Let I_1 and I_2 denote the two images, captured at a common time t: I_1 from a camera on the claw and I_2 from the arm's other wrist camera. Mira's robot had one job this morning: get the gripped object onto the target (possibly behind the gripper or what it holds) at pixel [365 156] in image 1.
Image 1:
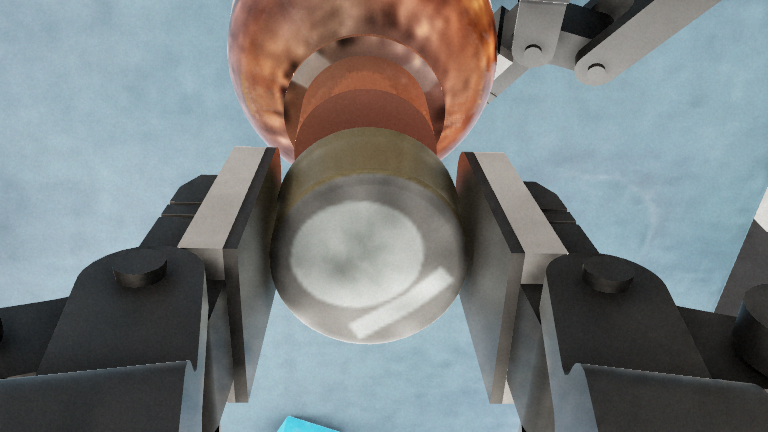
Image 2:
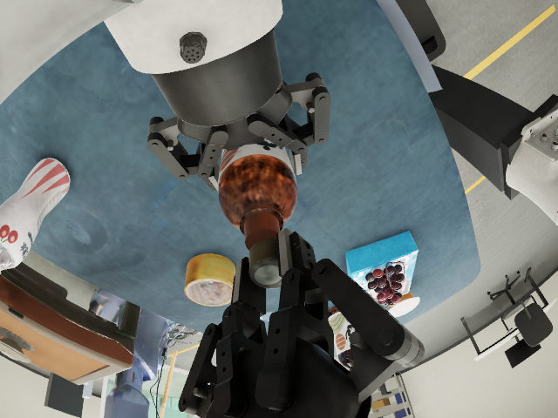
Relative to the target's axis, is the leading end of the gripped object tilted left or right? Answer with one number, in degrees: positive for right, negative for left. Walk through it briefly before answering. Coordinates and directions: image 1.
Leading end at (367, 213)
10 mm back along its center line: (369, 240)
If it were straight, that would be at (369, 247)
The difference has a component of 0.3 px right
At about 6.38 px/mm, that's 0.3 / 6.38 = 0.0 mm
Its tail end leans asin(0.0 / 10) = 0° that way
Answer: 0

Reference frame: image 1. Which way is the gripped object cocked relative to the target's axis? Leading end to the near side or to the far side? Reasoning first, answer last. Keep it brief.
If it were straight, the gripped object would be seen about 33° from end-on
It's seen about 25° from end-on
Its tail end leans 33 - 25 = 8° to the near side, so its leading end points to the far side
Answer: Far side

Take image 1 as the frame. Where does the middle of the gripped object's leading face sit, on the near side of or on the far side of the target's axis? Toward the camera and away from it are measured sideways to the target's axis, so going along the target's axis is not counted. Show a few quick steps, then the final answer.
Image 1: leading end at (367, 213), target at (365, 156)
Image 2: leading end at (272, 255), target at (263, 242)
Let g be the gap along the axis, d the offset away from image 1's camera, and s the offset to the right in image 1
s ≈ 0.0 mm
In image 1 it looks 9.7 mm out along the axis: 0.46 g + 0.89 d = 9.7
In image 2 it looks 9.3 mm out along the axis: 0.73 g + 0.51 d - 0.46 s = 9.3
Solving: g = 8.0 mm, d = 6.8 mm
Answer: Far side
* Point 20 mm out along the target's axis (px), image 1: (367, 218)
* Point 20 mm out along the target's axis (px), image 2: (266, 265)
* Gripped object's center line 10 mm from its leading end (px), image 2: (272, 265)
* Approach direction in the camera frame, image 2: [-0.13, -0.63, 0.76]
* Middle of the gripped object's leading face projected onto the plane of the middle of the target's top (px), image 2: (270, 246)
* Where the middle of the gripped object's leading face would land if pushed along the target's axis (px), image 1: (367, 189)

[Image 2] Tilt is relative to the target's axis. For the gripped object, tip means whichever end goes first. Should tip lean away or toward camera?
toward

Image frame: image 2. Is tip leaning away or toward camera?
away
